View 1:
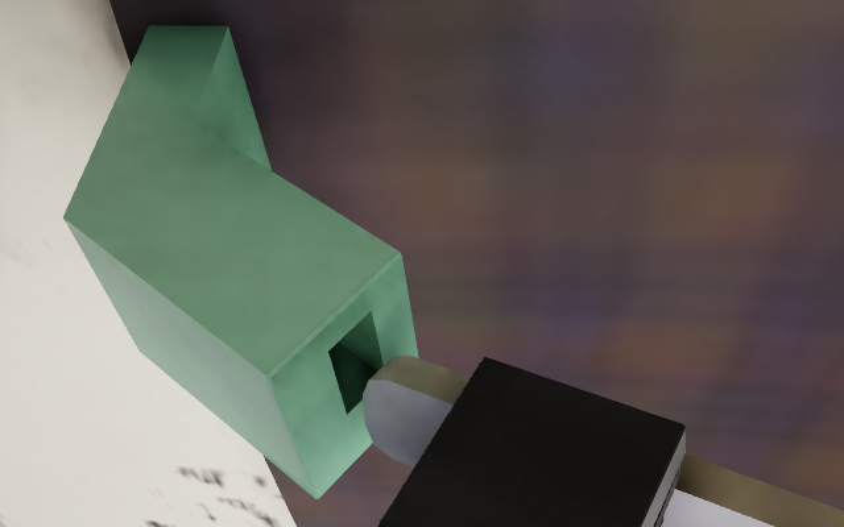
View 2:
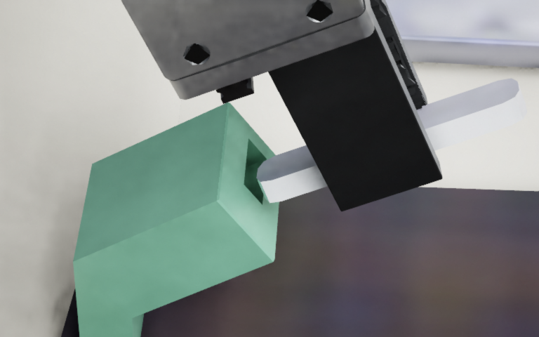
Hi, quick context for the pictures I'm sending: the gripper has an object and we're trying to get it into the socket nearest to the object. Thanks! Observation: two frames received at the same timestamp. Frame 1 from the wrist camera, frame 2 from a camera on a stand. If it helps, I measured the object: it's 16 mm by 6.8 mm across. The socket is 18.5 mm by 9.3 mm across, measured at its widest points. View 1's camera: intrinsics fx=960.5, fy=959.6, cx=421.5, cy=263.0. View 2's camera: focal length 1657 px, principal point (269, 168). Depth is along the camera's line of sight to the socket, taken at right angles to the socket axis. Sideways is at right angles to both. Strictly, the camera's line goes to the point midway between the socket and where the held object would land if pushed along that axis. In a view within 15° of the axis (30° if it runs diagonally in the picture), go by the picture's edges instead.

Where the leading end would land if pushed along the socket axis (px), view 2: (253, 187)
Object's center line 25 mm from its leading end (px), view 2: (346, 155)
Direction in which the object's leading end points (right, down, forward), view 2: [-0.93, 0.31, 0.21]
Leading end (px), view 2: (261, 183)
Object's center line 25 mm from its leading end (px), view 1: (516, 452)
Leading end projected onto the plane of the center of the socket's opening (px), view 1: (363, 388)
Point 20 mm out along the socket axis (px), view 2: (315, 145)
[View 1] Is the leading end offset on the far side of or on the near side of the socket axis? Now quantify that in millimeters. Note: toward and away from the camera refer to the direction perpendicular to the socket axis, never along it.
6 mm to the far side
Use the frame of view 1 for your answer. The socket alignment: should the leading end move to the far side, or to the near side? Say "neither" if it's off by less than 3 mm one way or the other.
Near side
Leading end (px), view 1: (375, 397)
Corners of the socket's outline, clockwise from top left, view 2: (248, 138), (266, 158), (262, 205), (243, 184)
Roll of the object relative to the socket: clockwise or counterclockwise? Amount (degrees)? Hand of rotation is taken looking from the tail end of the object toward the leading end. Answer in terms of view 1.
17° clockwise
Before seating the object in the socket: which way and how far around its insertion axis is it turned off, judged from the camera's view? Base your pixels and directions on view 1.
clockwise 17°
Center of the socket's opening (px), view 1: (358, 364)
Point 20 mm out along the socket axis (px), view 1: (457, 436)
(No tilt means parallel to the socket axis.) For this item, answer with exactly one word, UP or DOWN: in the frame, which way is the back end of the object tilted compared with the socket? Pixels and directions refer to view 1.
UP
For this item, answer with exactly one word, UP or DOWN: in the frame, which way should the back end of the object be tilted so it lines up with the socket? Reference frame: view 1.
DOWN
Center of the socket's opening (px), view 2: (255, 171)
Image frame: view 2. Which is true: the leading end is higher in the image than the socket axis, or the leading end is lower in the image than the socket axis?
Lower
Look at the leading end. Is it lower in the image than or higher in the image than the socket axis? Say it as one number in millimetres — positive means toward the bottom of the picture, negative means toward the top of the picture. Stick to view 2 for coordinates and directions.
+4
